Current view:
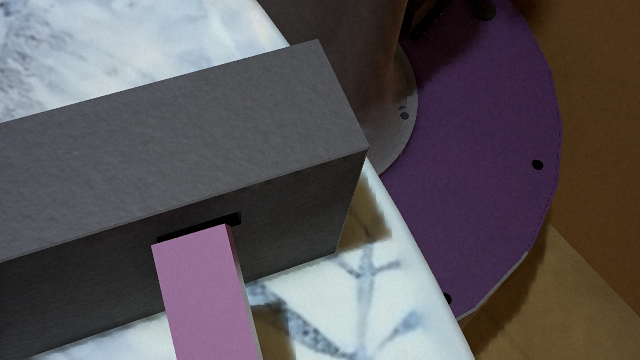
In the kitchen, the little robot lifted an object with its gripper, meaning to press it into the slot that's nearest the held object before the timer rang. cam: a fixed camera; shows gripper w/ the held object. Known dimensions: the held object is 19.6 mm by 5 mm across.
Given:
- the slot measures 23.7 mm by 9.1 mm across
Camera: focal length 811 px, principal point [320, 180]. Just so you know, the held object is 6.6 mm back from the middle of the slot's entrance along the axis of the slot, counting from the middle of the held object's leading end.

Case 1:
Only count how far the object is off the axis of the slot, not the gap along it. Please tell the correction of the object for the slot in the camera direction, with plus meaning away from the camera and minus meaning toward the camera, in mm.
+14.6 mm
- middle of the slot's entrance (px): [200, 230]

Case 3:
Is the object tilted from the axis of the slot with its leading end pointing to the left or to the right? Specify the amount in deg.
6° right

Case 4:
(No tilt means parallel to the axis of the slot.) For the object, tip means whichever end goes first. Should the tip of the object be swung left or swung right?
It should be swung left.
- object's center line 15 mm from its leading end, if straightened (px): [209, 288]
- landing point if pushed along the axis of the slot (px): [182, 213]
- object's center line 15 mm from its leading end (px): [204, 293]
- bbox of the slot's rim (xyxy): [156, 210, 241, 250]

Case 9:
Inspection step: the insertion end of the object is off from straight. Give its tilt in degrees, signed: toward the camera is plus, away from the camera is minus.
12°

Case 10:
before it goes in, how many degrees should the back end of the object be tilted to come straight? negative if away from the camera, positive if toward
+12°

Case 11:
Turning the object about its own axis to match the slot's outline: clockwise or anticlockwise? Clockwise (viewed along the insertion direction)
clockwise
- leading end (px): [190, 235]
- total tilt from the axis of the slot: 14°
